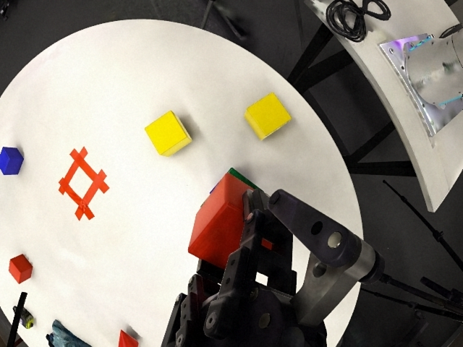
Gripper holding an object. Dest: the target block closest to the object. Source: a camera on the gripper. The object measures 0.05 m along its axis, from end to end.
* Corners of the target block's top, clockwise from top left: [232, 168], [272, 202], [239, 239], [199, 207]
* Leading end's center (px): [234, 208]
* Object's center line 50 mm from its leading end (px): [235, 246]
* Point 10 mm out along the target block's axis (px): [236, 206]
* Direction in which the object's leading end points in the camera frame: [-0.01, -0.37, 0.93]
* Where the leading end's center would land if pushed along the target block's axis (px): [234, 205]

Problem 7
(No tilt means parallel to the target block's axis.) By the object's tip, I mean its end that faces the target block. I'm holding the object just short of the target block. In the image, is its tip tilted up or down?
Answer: Up

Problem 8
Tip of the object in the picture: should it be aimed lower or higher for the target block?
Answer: lower

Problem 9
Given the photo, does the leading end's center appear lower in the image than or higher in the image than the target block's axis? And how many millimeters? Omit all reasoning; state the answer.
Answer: 0.0 mm

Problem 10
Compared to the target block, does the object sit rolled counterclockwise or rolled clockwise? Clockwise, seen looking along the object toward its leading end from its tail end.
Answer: Counterclockwise
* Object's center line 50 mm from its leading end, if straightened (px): [236, 222]
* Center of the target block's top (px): [236, 205]
